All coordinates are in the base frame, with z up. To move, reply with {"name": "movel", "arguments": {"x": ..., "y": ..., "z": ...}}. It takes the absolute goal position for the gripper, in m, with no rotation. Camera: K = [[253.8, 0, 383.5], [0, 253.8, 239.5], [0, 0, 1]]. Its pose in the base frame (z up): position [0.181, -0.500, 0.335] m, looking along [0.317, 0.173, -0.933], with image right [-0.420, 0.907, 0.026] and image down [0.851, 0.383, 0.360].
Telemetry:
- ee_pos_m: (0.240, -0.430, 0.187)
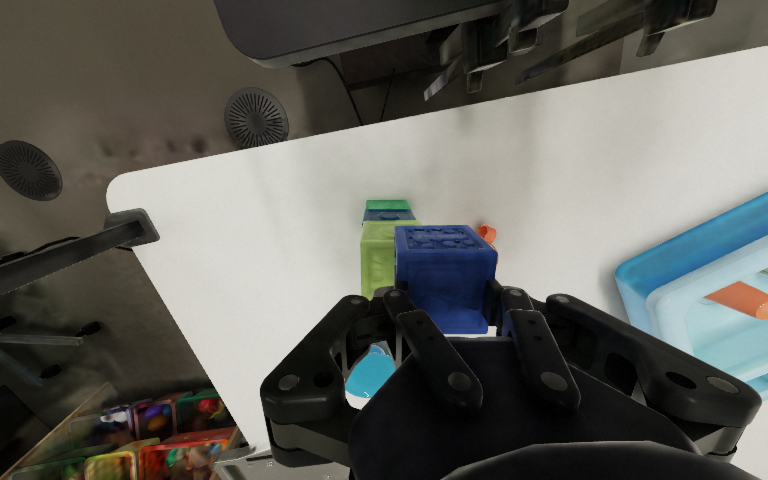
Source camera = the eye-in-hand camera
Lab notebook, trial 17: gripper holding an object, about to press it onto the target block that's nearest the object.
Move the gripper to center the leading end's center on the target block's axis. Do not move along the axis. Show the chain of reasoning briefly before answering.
Now at (0.240, -0.430, 0.187)
Move by (0.023, -0.018, 0.000)
x: 0.240 + 0.023 = 0.263
y: -0.430 - 0.018 = -0.448
z: 0.187 + 0.000 = 0.187
=> {"name": "movel", "arguments": {"x": 0.263, "y": -0.448, "z": 0.187}}
